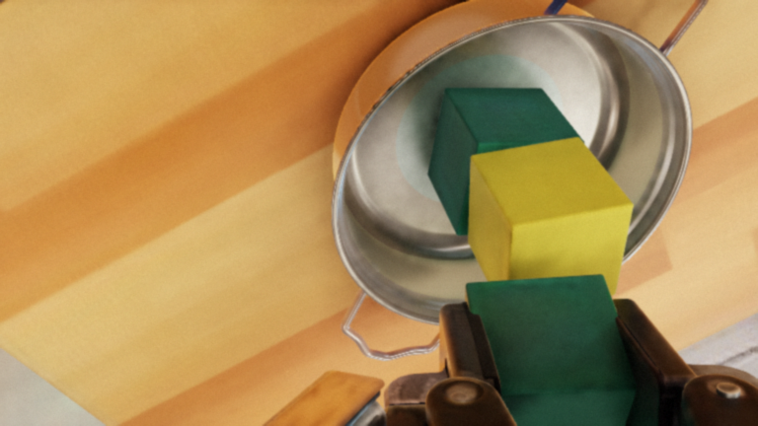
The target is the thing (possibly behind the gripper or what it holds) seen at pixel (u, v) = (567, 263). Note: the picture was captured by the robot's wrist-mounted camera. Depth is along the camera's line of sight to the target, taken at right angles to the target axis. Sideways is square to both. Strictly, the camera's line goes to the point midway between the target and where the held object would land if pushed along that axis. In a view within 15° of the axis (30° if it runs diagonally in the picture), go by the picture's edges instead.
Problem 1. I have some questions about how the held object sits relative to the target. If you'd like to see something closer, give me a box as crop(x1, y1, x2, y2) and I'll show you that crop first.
crop(290, 16, 700, 426)
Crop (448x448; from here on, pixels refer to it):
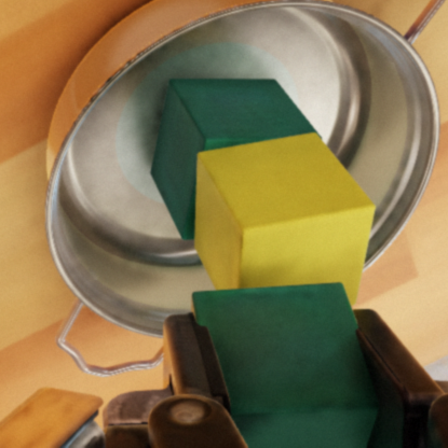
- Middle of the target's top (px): (303, 270)
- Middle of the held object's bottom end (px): (261, 335)
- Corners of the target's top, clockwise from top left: (242, 230), (378, 205), (357, 306), (234, 331)
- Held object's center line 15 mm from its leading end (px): (276, 395)
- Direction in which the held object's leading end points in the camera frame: [-0.04, -0.65, 0.76]
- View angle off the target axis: 49.2 deg
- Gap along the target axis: 12.2 mm
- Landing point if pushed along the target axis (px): (240, 294)
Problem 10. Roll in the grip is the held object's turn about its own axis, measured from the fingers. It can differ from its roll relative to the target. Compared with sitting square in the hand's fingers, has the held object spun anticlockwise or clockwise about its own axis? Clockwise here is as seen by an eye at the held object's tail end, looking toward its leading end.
Anticlockwise
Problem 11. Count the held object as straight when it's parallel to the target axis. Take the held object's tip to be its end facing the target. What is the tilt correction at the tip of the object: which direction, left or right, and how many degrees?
Left, 10.6°
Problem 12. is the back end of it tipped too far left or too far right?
left
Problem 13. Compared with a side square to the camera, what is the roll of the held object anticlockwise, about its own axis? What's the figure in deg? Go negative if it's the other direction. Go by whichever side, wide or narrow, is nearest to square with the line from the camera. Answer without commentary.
-13.2
